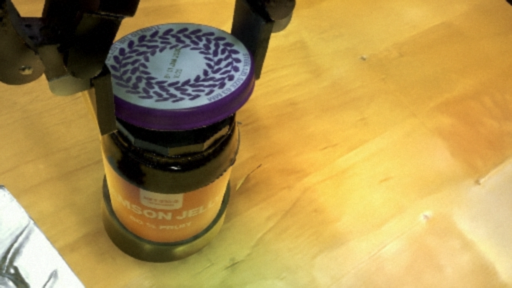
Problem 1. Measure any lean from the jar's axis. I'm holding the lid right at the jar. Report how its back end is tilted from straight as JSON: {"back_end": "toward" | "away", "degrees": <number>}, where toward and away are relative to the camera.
{"back_end": "away", "degrees": 14}

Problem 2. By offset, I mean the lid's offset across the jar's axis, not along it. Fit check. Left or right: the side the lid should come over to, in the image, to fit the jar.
Left

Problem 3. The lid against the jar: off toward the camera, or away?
toward the camera

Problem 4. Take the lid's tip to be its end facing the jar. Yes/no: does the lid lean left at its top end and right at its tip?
yes

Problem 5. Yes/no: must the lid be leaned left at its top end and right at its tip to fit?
no

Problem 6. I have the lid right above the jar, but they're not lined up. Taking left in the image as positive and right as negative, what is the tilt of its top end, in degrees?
8°
